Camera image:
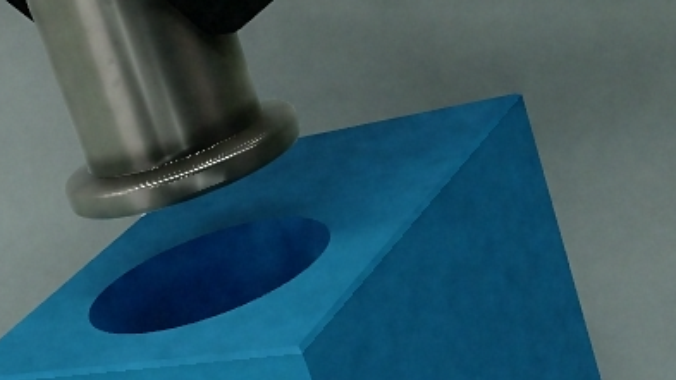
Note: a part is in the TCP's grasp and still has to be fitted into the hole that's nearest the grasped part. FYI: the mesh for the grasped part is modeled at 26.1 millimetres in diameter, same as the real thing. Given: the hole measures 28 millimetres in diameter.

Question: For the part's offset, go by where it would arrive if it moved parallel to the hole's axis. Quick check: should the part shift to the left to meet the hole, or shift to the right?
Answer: It should shift to the left.
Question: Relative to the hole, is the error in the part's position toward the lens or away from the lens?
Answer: Away from the lens
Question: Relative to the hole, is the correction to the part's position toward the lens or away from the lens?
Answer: Toward the lens
